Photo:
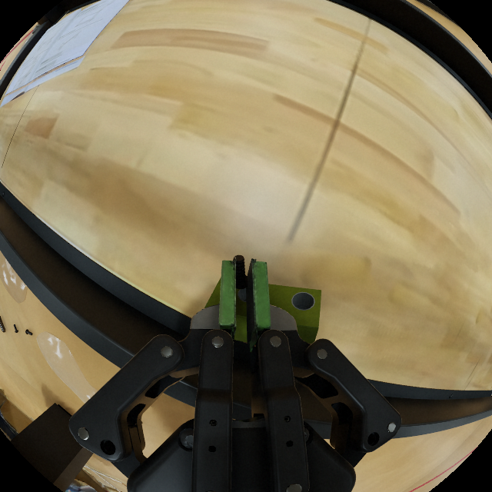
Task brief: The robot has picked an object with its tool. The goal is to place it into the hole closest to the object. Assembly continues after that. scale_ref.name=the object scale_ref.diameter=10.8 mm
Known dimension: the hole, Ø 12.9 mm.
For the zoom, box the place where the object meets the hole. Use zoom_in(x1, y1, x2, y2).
zoom_in(190, 230, 290, 330)
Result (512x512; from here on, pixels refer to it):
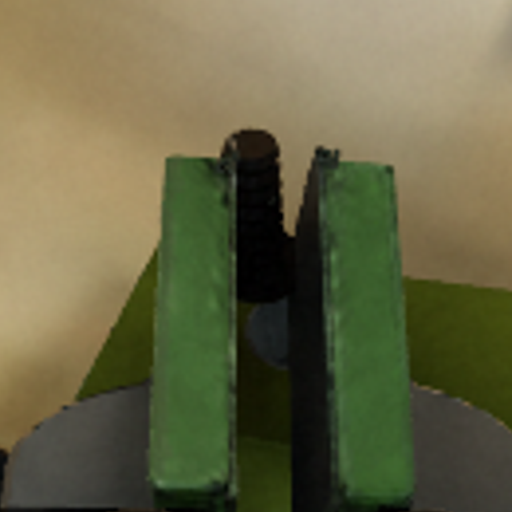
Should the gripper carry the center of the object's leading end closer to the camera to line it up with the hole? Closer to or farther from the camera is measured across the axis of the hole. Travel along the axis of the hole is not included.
no
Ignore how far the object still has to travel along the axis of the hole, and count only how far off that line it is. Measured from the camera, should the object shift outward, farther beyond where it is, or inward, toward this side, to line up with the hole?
Outward
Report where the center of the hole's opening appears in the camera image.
(302, 325)
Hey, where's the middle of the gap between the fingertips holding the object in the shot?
(264, 219)
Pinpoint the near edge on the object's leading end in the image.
(264, 314)
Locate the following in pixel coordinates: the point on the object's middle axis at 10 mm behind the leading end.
(255, 215)
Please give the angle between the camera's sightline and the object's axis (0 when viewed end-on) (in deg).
45
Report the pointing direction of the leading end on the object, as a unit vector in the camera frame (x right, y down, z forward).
[0.03, 0.82, 0.57]
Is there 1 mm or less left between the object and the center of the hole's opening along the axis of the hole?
no
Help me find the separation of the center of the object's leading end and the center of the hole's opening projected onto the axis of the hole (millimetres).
12
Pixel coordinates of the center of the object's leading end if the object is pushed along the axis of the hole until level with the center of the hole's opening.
(272, 350)
